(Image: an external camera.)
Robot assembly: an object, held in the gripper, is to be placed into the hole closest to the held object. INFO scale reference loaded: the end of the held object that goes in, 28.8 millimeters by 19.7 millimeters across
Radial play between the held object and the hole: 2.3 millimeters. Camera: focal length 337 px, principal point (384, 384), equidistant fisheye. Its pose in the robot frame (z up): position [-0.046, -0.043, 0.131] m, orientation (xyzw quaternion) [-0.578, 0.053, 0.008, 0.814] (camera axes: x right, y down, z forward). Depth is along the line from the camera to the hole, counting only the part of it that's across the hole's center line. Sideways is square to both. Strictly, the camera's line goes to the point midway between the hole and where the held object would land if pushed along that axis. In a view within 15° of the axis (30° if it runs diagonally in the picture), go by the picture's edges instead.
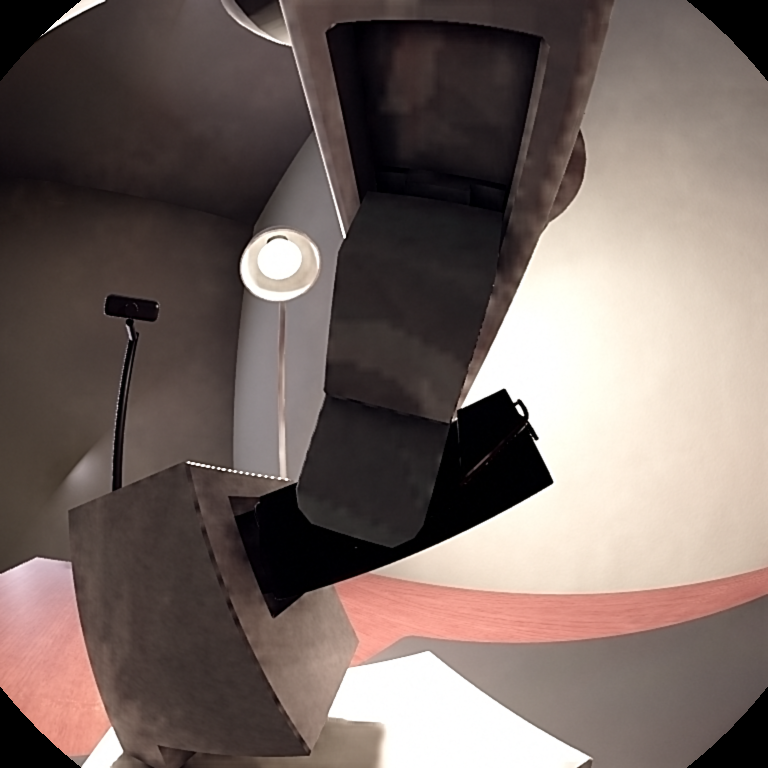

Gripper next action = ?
Roll the object 2° counterclockwise, as seen from its back end. Then push it straight in.
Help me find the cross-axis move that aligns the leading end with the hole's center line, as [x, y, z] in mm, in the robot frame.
[-0.1, -0.4, 0.2]
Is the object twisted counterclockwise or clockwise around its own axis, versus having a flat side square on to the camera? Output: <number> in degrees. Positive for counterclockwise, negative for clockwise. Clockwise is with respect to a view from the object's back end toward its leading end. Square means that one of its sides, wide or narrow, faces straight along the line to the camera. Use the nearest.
-1
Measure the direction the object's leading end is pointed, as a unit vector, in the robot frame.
[-0.94, 0.13, -0.30]
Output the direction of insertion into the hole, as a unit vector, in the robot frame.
[-0.95, 0.13, -0.28]
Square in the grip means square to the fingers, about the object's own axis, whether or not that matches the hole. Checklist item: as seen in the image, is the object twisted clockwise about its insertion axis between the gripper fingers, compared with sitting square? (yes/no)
Yes
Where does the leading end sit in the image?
(285, 547)
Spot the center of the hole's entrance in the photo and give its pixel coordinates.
(282, 546)
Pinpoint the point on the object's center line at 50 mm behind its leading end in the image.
(492, 460)
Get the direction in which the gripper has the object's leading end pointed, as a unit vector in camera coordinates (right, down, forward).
[-0.92, 0.40, -0.05]
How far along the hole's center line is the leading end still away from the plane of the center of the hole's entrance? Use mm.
1 mm
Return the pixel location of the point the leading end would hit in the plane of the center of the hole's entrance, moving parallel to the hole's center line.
(283, 547)
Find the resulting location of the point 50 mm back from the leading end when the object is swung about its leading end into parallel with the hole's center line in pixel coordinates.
(495, 464)
